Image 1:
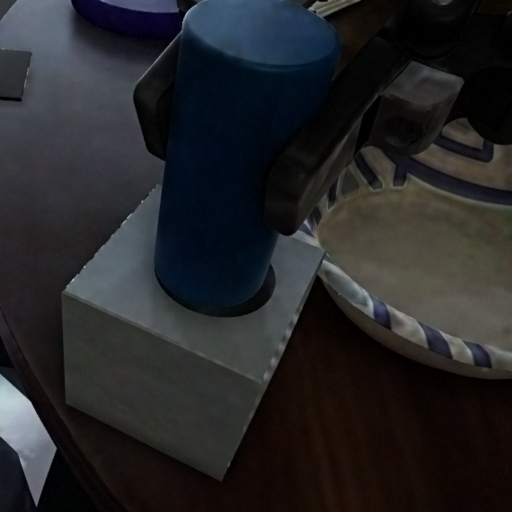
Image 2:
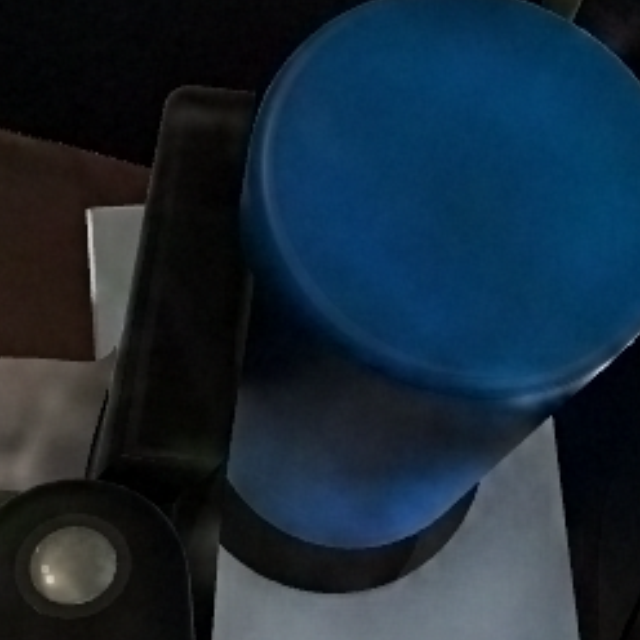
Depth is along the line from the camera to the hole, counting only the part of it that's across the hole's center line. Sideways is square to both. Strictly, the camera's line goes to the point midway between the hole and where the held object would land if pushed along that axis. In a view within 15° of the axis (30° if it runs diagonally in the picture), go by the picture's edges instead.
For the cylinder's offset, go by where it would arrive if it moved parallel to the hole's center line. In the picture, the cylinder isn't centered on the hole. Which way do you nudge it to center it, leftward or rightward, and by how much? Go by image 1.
Rightward, 1.9 mm
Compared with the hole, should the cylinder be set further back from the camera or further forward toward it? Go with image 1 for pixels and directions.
Further back
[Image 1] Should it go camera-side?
No.
